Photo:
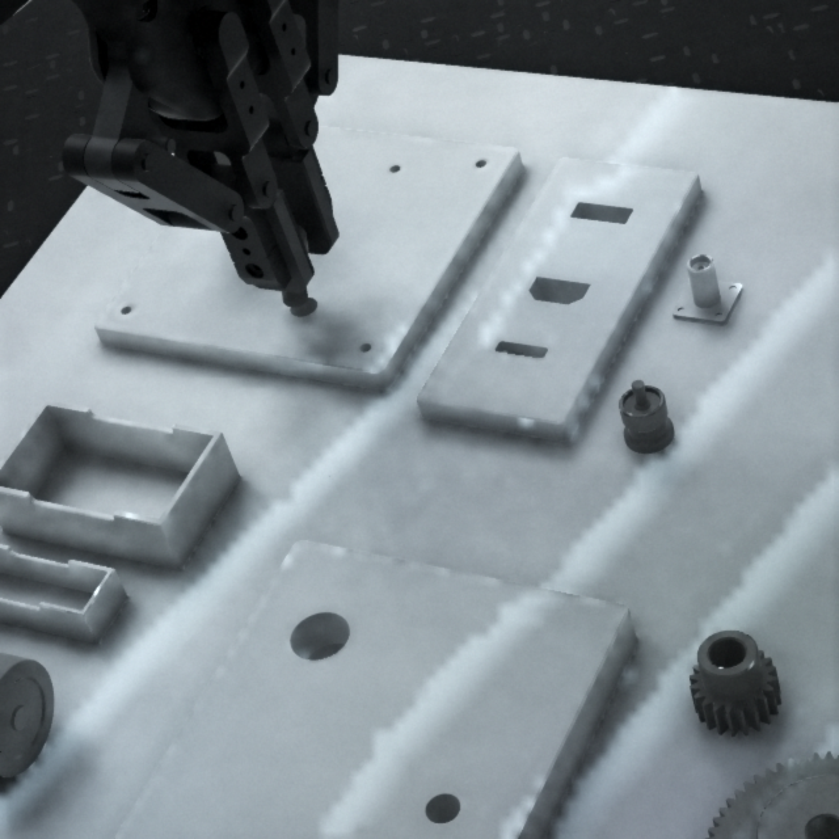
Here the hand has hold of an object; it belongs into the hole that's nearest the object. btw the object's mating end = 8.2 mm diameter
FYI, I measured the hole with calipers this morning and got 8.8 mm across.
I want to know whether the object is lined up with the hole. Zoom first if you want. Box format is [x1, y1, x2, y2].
[230, 210, 370, 350]
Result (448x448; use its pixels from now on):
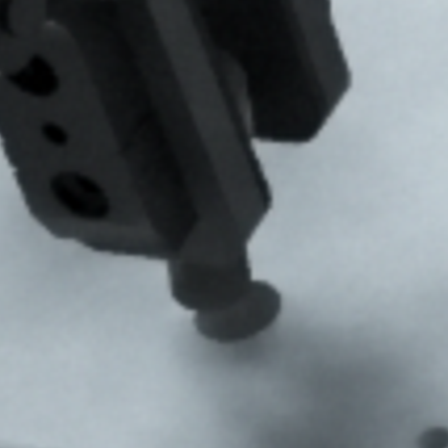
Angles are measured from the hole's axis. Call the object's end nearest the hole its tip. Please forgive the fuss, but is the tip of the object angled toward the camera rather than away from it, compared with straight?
No
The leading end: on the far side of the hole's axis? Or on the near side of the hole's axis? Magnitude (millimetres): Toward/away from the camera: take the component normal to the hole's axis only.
Far side, 1.1 mm
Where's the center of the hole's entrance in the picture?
[237, 310]
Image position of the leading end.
[211, 285]
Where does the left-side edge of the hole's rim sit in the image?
[195, 324]
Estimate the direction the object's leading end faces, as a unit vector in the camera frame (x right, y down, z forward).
[0.07, 0.66, 0.75]
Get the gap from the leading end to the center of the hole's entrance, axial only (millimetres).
3.3 mm
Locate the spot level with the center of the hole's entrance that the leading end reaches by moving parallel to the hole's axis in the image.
[219, 309]
